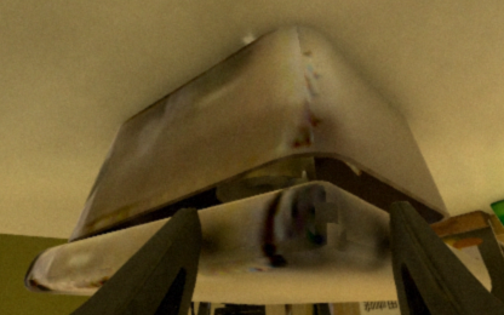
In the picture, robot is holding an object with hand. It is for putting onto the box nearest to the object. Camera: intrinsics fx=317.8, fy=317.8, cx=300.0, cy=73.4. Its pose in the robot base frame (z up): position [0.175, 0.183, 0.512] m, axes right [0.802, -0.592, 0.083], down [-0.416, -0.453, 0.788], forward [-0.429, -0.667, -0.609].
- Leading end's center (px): [274, 252]
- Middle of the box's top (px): [273, 231]
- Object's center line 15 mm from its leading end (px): [273, 282]
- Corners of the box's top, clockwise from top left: [53, 246], [320, 141], [458, 219], [257, 263]
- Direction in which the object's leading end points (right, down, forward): [0.00, -0.79, 0.62]
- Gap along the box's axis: 12.4 mm
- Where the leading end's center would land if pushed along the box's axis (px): [273, 230]

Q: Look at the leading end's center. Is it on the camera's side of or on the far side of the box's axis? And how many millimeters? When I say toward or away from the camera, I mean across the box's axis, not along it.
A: Hard to tell from this view: probably between 10.0 mm to the camera's side and 4.0 mm to the far side. A closer look or another angle would help.

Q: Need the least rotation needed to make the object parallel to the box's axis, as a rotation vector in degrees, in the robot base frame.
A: [3, 4, 0]

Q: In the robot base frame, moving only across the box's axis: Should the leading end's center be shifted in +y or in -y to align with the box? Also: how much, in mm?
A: 2.7 mm -y

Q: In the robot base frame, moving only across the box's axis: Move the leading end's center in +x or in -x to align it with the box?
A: -x

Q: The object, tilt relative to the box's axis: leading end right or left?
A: Right

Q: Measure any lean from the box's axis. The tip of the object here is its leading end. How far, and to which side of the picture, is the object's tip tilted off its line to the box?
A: 5° to the right

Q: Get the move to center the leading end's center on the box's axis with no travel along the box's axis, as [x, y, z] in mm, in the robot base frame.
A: [-2.3, -2.7, 0.0]
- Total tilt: 5 deg
